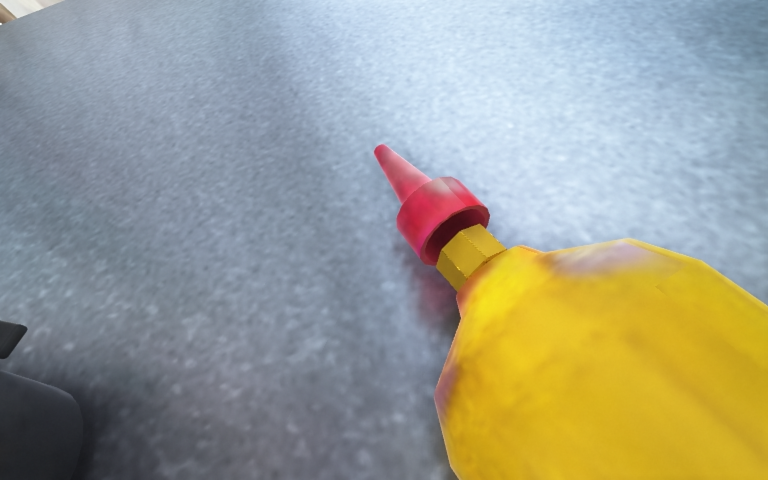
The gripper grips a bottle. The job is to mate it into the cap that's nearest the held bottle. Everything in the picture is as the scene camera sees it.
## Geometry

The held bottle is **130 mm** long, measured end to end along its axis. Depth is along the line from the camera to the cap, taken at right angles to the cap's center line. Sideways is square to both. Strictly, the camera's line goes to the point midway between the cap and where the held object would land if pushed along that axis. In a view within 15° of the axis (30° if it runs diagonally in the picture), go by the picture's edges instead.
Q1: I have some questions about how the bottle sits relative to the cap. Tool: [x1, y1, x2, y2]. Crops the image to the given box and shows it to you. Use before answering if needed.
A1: [280, 120, 610, 450]
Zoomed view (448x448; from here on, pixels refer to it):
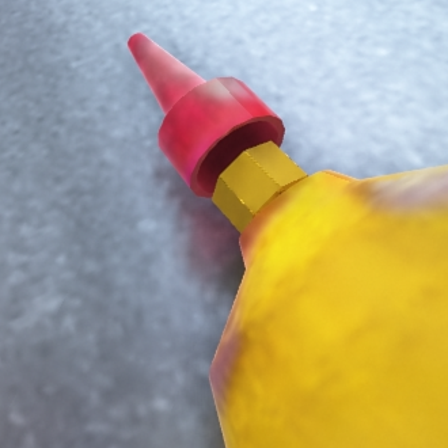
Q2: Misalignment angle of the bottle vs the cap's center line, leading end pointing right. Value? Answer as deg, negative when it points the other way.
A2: -4
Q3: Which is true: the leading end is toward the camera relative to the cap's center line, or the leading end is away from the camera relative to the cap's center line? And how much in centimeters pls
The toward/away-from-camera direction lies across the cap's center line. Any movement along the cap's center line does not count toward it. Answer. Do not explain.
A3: 0.21 cm away
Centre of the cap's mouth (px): (237, 157)
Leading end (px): (247, 175)
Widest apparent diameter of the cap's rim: 98 px
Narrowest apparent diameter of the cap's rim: 48 px
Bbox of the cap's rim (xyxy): [195, 121, 277, 191]
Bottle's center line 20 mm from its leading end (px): (329, 260)
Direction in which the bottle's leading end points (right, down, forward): [-0.52, -0.64, 0.57]
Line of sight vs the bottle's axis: 63°
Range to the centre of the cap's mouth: 9.7 cm
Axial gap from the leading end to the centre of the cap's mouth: 0.28 cm
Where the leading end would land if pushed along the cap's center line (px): (238, 164)
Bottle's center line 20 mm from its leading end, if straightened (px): (321, 266)
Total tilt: 4°
